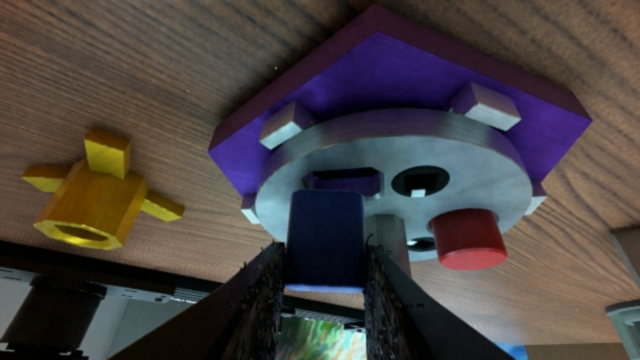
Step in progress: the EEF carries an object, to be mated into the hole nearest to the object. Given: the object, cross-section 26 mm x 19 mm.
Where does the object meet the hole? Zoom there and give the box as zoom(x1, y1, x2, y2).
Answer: zoom(260, 120, 460, 320)
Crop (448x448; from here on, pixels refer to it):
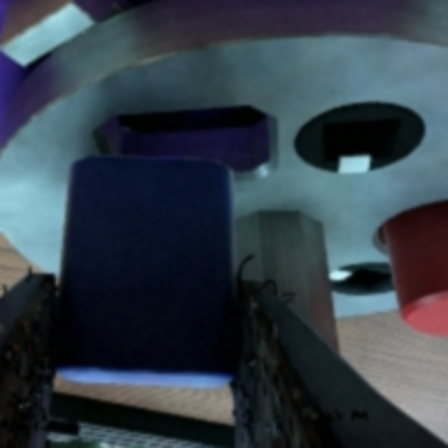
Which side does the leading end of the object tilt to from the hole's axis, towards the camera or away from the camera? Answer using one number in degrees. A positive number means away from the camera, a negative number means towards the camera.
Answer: -9
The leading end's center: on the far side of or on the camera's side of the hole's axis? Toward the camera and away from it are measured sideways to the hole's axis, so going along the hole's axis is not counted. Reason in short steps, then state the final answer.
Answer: Leading end at [150, 177], hole at [187, 150]
Gap along the axis ≈ 3.8 mm
Pushed straight in, it lands at [151, 158]
Its miss has a component of 8.5 px away from the camera
Scale that way ≈ 3.16 px/mm
Offset = 8.5 / 3.16 = 2.7 mm
Answer: far side
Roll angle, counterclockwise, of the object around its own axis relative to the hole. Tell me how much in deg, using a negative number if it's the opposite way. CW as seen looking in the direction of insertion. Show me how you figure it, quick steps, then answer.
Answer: Across its leading end, its midline runs from [73, 174] to [227, 179]
Matched to the hole, that would run from [76, 180] to [228, 174]
So it's rolled about 11° clockwise
Answer: -11
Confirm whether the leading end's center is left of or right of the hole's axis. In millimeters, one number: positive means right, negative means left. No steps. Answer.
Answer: -6.2
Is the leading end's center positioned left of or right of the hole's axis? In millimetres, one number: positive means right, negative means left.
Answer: -6.2
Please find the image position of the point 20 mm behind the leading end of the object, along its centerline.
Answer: [146, 297]
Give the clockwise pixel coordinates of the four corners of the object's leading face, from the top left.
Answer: [68, 151], [235, 157], [221, 199], [78, 194]
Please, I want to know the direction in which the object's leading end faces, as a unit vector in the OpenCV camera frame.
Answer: [0.04, -0.90, 0.43]
